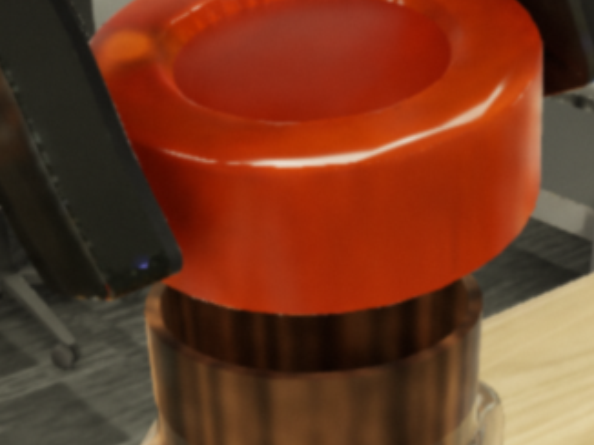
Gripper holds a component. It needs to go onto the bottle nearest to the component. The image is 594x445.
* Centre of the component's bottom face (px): [323, 178]
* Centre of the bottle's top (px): [314, 296]
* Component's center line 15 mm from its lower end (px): [309, 43]
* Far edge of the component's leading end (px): [316, 71]
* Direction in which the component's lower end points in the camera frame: [0.03, 0.71, 0.70]
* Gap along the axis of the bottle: 0.015 m
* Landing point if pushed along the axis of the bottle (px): [327, 304]
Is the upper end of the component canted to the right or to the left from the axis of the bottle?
Left
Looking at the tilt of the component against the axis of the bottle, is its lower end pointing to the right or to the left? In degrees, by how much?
Right, 3.5 deg
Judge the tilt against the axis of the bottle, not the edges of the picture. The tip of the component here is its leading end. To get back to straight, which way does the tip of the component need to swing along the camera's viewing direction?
Toward the camera
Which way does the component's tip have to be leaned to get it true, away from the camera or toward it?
Toward
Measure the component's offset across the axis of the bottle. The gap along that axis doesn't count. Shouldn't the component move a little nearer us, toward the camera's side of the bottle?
No
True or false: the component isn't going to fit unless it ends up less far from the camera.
False
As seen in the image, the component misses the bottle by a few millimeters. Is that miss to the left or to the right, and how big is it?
To the right, 1 mm
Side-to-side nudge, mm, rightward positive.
-1 mm
